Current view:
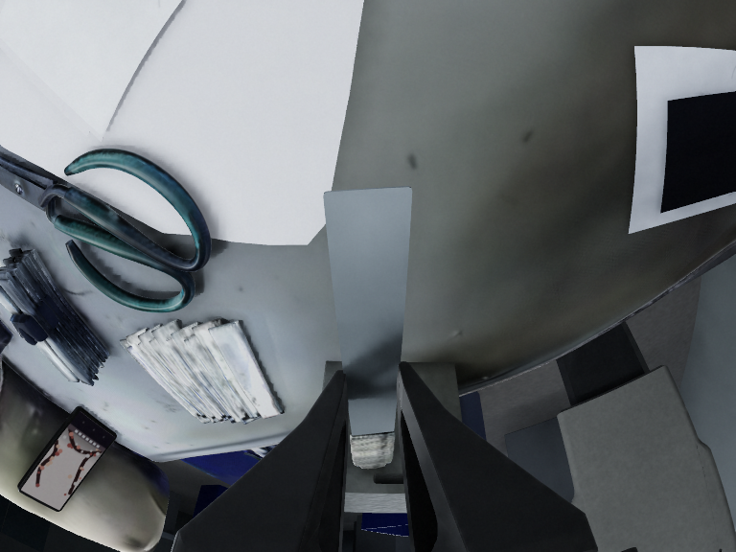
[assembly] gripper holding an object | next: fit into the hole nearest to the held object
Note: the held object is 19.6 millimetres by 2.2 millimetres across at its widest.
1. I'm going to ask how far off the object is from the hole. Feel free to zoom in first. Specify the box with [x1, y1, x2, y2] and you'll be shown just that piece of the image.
[290, 400, 430, 540]
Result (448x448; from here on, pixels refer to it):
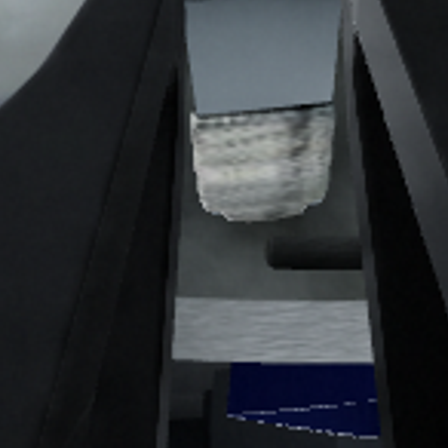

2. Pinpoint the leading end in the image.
[264, 214]

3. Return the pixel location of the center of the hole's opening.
[338, 253]

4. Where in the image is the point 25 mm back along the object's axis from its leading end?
[263, 159]

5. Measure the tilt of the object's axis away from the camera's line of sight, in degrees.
19

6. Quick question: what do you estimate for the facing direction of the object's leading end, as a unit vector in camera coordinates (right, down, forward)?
[0.02, 0.76, 0.65]

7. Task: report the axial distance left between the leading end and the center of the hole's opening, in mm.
0.4

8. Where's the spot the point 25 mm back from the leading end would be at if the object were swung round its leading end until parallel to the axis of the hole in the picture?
[265, 161]

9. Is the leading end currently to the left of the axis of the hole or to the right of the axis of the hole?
Left

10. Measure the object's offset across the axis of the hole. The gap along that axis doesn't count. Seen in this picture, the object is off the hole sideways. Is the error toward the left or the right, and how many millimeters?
Toward the left, 12.2 mm

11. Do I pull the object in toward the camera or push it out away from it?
Pull it in toward the camera, 5.4 mm.

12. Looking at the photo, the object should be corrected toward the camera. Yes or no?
Yes

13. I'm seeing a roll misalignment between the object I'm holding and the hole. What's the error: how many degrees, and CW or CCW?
8° CCW

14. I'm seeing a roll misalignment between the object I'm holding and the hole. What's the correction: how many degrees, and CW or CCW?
8° CW

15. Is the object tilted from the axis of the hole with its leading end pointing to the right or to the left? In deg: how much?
1° right

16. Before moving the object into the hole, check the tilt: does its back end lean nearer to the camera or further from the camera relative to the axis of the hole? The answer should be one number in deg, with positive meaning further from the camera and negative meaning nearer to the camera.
1
